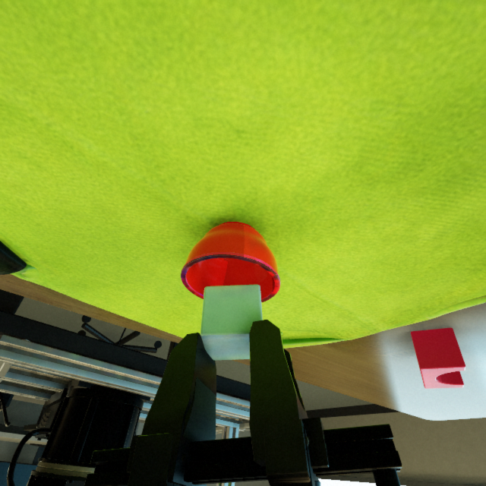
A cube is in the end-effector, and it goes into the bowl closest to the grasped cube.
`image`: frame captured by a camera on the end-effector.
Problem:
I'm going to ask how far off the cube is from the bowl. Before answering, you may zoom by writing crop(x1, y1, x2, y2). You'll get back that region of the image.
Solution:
crop(170, 190, 360, 380)
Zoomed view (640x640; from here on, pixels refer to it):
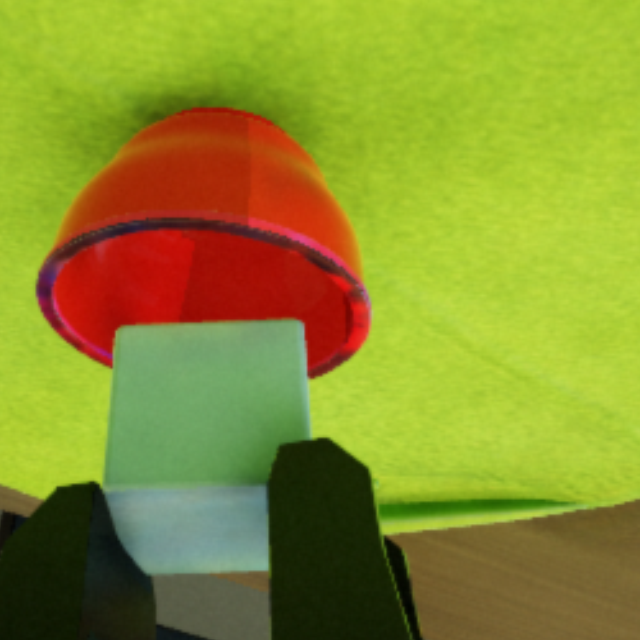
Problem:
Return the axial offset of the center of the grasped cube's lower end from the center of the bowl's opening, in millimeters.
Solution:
8 mm
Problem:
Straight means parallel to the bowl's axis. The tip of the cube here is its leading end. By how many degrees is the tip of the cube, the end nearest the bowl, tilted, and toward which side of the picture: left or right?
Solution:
5° to the left
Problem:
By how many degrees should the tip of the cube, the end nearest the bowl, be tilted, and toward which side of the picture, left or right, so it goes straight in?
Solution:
5° to the right
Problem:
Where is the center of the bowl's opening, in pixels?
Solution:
(202, 317)
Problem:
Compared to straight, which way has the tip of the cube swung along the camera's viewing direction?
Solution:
Away from the camera
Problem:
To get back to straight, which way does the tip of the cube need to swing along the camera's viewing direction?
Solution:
Toward the camera
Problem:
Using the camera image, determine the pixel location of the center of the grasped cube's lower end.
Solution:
(214, 369)
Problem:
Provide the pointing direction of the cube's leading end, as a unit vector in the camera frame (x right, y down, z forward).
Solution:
[-0.02, -0.72, 0.69]
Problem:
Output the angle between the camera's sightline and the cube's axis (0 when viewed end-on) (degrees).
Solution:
56°
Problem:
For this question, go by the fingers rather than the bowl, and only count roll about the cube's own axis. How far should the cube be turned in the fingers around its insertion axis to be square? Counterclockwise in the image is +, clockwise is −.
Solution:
14°
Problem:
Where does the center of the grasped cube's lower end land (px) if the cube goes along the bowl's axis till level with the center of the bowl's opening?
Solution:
(220, 319)
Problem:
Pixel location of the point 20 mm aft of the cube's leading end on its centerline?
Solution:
(214, 506)
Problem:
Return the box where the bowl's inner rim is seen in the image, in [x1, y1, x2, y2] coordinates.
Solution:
[52, 230, 353, 385]
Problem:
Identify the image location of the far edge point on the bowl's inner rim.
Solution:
(195, 384)
